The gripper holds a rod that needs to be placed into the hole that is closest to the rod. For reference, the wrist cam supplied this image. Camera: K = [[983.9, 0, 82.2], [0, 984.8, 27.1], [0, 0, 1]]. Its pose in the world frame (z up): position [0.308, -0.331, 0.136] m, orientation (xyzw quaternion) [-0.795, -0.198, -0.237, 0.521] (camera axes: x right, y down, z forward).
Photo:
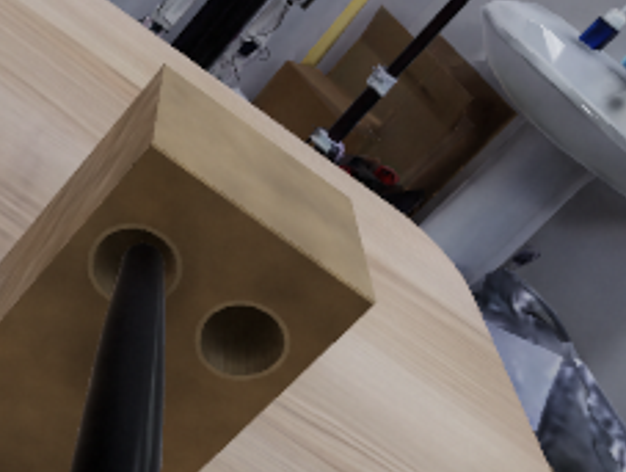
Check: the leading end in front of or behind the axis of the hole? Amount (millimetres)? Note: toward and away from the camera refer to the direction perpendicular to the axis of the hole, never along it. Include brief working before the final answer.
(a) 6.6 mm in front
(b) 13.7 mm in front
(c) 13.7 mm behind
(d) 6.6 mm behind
Leading end at (143, 255), hole at (133, 266)
Gap along the axis ≈ 6.3 mm
Pushed straight in, it lands at (146, 236)
Its miss has a component of 31.1 px toward the viewer
Scale that way ≈ 4.69 px/mm
Offset = 31.1 / 4.69 = 6.6 mm
=> a
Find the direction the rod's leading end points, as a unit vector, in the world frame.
[0.08, 1.00, 0.00]
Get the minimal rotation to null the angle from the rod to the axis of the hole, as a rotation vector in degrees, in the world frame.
[0, 0, 0]
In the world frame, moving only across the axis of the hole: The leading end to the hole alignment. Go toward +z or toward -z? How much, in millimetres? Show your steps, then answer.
Move to the right ≈ -1.5 mm, along [0.86, -0.07, 0.50]
Move away from the viewer ≈ 6.6 mm, along [0.50, -0.04, -0.86]
z: -1.5 × 0.5 + 6.6 × -0.86 = -6.4 mm
=> -z, 6.4 mm
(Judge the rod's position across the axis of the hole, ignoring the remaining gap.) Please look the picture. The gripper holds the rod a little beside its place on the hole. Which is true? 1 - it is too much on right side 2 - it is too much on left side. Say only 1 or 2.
1
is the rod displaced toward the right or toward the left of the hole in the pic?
toward the right
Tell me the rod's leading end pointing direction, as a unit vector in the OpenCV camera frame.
[0.13, -0.33, 0.94]
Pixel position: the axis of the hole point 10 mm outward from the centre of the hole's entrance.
(128, 297)
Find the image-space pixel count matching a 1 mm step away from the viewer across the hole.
4.6
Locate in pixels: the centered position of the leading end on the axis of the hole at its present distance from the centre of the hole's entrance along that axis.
(130, 285)
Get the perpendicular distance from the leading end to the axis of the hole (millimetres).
6.8 mm
